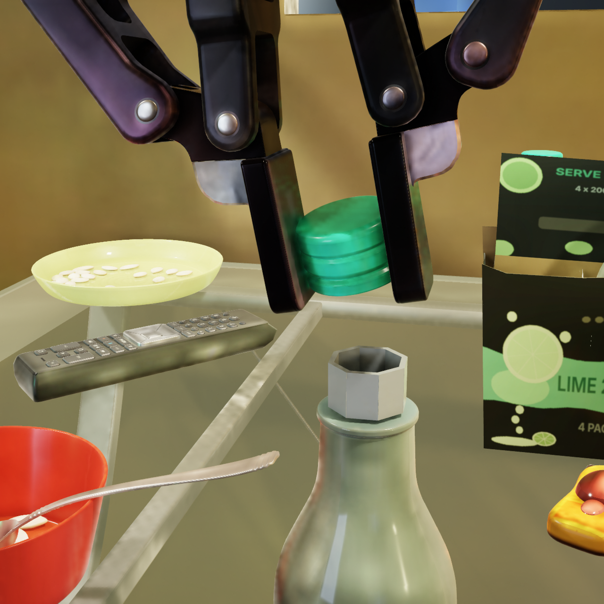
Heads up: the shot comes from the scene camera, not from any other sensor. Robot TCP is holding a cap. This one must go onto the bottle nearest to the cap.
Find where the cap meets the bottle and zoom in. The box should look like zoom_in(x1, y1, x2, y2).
zoom_in(270, 160, 570, 460)
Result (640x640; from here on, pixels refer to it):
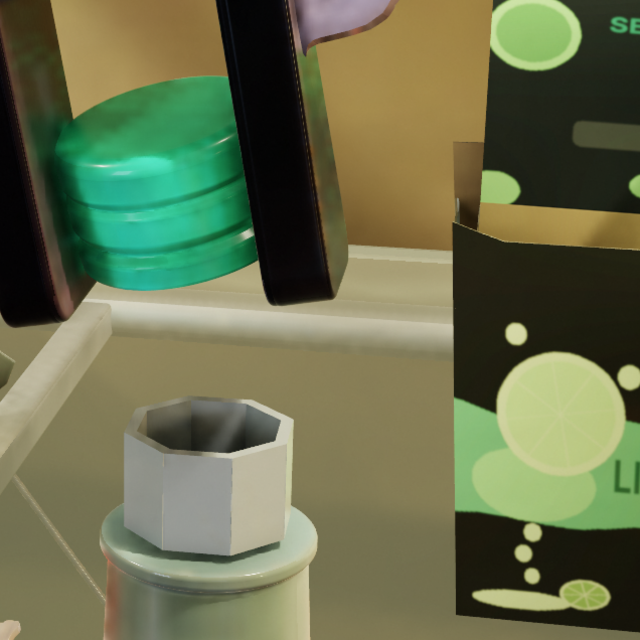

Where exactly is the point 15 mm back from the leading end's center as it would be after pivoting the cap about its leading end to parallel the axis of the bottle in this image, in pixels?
[190, 111]

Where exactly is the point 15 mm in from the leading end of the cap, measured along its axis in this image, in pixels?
[158, 121]

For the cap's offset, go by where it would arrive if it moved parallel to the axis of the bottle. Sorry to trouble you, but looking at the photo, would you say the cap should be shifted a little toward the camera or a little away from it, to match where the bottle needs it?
toward

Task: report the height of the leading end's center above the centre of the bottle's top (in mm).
21.2 mm

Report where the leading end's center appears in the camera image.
[188, 239]

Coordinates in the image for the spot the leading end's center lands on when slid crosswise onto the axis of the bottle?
[212, 250]

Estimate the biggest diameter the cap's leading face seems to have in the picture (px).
220 px

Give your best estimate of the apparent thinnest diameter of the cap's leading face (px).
90 px

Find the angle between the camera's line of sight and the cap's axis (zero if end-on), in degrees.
66°

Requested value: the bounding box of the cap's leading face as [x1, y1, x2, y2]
[82, 189, 297, 292]

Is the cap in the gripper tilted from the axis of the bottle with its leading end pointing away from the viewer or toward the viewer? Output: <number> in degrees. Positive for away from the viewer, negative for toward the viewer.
9

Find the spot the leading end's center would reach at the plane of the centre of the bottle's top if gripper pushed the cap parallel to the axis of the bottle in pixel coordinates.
[186, 410]

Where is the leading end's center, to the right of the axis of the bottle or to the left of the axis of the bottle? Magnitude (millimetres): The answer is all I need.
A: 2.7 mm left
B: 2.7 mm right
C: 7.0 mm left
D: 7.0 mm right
A

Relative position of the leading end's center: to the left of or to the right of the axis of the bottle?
left

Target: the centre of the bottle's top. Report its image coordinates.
[209, 425]

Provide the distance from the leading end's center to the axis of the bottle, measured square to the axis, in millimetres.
5.4 mm
